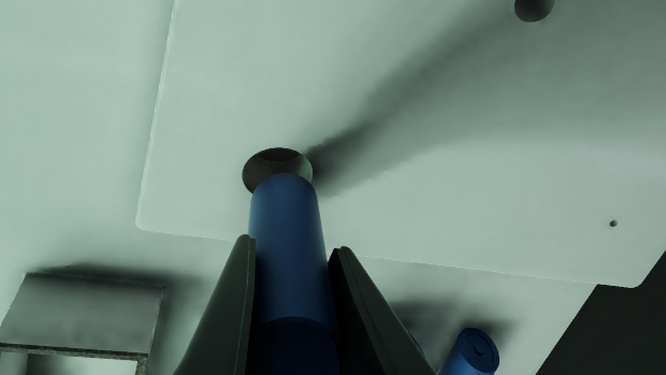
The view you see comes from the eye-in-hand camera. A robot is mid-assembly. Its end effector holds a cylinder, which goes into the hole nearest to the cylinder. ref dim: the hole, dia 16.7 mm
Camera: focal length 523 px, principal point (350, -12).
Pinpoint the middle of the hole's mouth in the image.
(277, 175)
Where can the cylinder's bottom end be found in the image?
(284, 204)
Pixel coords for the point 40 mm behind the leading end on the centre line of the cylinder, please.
(287, 324)
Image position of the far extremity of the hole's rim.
(277, 200)
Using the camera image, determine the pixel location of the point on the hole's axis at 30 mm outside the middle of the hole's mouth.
(273, 290)
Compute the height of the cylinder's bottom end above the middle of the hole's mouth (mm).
5 mm
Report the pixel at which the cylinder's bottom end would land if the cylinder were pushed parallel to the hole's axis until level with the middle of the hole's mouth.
(284, 187)
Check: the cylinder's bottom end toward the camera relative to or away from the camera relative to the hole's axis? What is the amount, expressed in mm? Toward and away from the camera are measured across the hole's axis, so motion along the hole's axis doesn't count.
away, 4 mm
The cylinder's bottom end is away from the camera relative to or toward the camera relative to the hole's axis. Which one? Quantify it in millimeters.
away, 4 mm
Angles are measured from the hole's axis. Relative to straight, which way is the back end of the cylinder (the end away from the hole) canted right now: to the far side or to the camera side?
Camera side
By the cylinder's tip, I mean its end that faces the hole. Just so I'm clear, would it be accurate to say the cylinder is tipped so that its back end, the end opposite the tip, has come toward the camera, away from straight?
Yes
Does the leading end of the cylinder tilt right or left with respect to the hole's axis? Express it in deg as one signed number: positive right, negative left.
-1
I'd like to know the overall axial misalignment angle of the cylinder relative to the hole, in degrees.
20°
